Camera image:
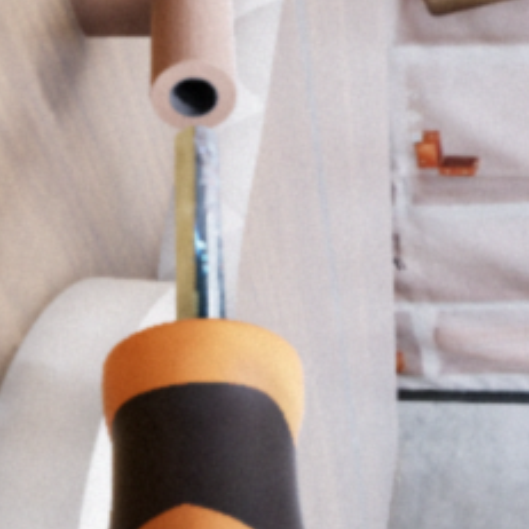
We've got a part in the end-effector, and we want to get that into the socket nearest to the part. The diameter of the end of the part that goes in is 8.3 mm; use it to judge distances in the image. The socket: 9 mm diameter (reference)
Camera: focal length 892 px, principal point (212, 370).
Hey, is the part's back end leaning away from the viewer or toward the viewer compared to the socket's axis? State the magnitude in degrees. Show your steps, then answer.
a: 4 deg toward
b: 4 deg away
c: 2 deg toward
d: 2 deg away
If it were straight, the part would be seen about 42° from end-on
It's seen about 46° from end-on
Its back end leans 46 - 42 = 4° away from the viewer, so its leading end points toward the viewer
Answer: b

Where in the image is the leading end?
(196, 140)

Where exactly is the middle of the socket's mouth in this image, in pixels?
(193, 97)

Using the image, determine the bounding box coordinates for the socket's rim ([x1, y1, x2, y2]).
[170, 78, 216, 116]

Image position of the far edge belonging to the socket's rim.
(194, 116)

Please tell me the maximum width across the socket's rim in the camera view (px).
46 px

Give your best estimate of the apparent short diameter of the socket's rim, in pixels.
37 px

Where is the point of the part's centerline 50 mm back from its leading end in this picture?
(202, 371)

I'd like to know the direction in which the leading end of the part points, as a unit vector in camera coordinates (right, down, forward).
[-0.03, -0.87, 0.49]

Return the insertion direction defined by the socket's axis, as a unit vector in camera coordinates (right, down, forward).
[-0.03, -0.83, 0.55]

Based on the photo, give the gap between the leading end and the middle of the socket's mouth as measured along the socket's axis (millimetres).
11.5 mm

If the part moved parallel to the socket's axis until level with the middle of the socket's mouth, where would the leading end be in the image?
(195, 100)

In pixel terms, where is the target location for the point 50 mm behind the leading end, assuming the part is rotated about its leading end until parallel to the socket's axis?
(201, 359)
